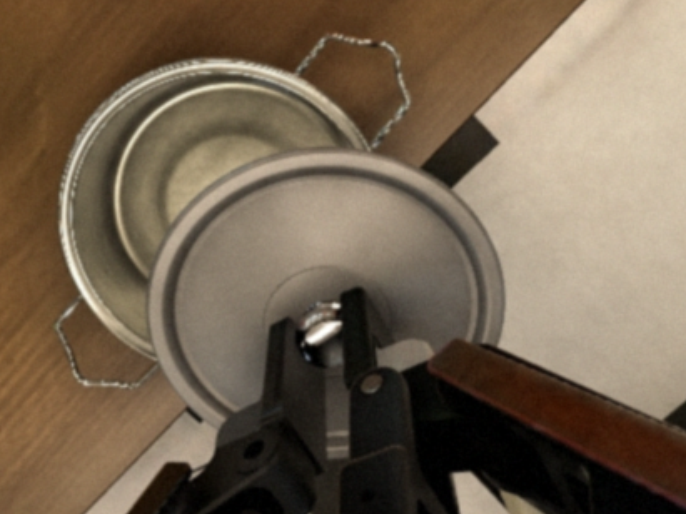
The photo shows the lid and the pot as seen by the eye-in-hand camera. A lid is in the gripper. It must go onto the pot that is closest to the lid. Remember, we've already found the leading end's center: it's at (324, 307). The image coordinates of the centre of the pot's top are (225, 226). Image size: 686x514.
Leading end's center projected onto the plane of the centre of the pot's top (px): (322, 280)
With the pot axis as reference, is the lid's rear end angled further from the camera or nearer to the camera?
Further
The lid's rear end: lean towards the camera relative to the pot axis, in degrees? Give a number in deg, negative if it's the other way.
-9
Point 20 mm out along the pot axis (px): (217, 245)
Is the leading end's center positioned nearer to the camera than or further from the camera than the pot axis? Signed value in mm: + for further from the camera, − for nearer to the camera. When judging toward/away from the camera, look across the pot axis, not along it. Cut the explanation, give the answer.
13.2
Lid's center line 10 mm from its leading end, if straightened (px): (325, 321)
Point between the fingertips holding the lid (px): (333, 334)
